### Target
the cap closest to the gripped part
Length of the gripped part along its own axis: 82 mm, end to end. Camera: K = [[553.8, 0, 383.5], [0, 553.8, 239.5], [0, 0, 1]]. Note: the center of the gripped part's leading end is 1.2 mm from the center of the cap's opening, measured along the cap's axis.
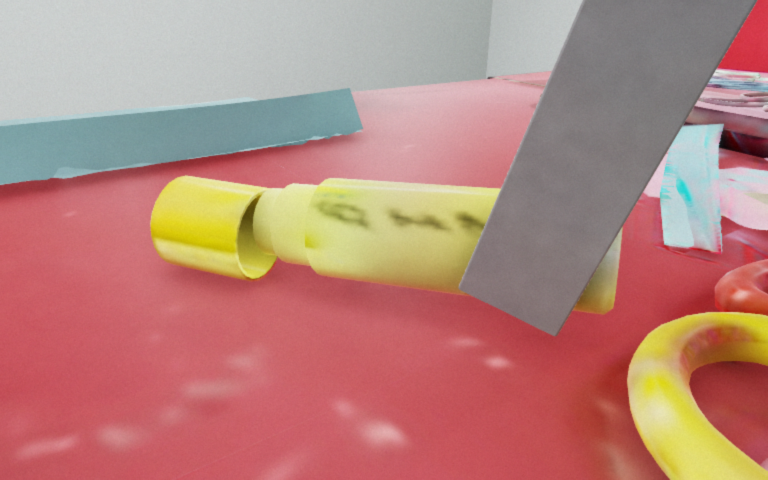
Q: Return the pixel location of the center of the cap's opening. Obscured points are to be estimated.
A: [261, 234]
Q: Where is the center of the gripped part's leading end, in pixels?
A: [272, 221]
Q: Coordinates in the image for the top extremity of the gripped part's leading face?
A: [277, 188]
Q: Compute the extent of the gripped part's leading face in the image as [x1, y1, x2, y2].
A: [252, 187, 290, 254]
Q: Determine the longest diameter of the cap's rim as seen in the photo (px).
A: 83
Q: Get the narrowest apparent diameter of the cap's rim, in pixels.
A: 44
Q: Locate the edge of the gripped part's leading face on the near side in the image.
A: [253, 217]
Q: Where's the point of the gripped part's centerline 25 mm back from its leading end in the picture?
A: [360, 230]
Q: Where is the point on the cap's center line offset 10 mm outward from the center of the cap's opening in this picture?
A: [296, 241]
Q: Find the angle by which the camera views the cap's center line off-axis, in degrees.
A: 59
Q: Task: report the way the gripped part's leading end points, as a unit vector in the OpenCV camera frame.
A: [-0.92, -0.10, 0.37]
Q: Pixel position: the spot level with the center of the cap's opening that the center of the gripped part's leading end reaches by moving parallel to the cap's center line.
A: [268, 220]
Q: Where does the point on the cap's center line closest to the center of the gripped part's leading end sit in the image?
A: [265, 235]
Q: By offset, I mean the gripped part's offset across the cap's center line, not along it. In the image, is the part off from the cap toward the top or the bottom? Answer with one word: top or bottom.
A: top
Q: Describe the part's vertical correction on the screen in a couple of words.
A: Move it down
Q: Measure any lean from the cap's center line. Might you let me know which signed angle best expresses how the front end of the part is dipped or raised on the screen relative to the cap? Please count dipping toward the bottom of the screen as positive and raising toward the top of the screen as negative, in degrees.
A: +3°
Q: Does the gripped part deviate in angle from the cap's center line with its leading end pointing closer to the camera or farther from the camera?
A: farther
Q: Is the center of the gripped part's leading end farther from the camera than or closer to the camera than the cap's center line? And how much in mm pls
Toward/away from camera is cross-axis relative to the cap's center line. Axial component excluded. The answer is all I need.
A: 2.1 mm farther
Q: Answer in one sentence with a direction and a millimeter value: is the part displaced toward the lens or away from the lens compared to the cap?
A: It is displaced 2.1 mm away from the lens.
